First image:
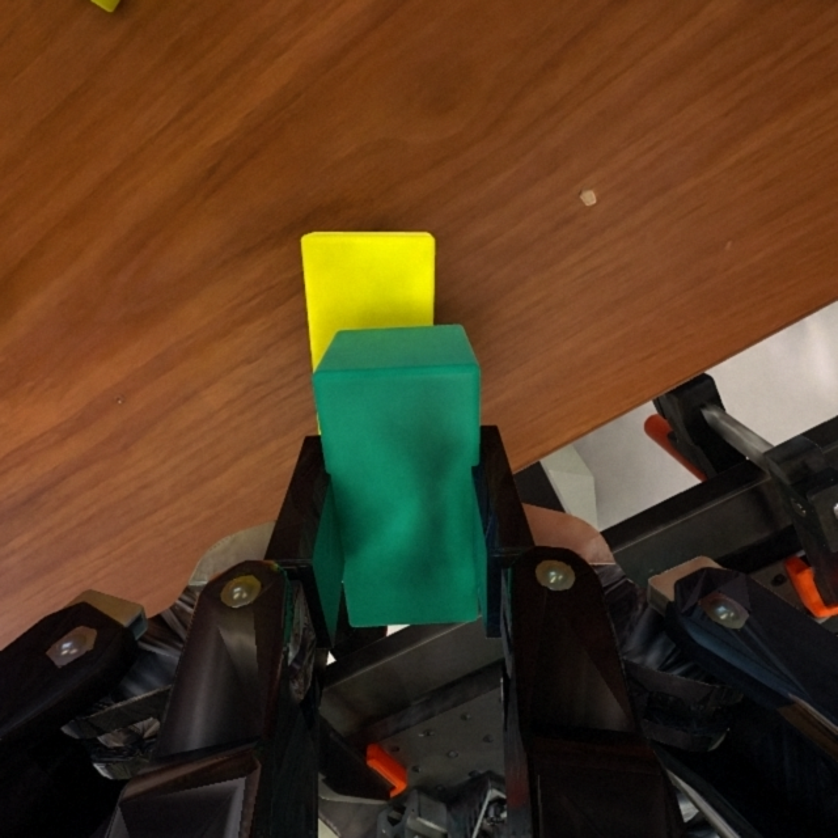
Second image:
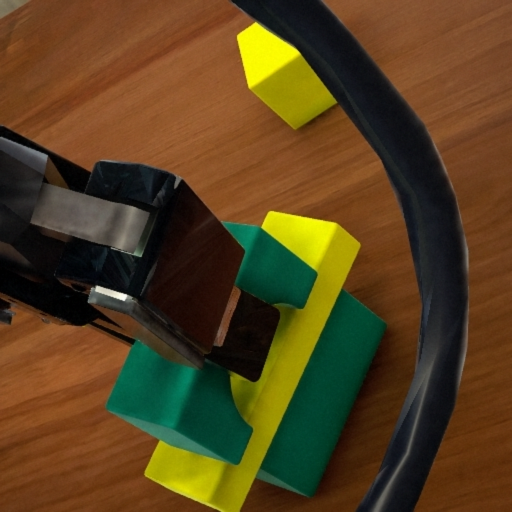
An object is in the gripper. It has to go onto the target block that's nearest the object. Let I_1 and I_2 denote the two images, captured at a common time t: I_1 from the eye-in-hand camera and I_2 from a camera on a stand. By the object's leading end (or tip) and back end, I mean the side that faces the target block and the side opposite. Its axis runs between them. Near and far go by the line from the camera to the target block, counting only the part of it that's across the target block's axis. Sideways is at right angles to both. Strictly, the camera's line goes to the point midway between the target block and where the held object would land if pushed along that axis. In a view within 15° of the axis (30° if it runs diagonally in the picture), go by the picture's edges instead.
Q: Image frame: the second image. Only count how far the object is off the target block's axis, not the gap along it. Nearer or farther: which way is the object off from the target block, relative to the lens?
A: Nearer

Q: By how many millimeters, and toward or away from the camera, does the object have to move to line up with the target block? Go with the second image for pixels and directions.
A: 9 mm away from the camera.

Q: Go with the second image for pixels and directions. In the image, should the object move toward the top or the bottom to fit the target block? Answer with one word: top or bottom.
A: top

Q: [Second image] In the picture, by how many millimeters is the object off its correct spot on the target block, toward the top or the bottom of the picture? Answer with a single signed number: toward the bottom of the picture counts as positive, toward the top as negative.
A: +2 mm

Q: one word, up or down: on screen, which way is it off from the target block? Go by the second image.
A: down

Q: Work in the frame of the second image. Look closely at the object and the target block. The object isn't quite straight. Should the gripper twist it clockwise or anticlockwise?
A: clockwise
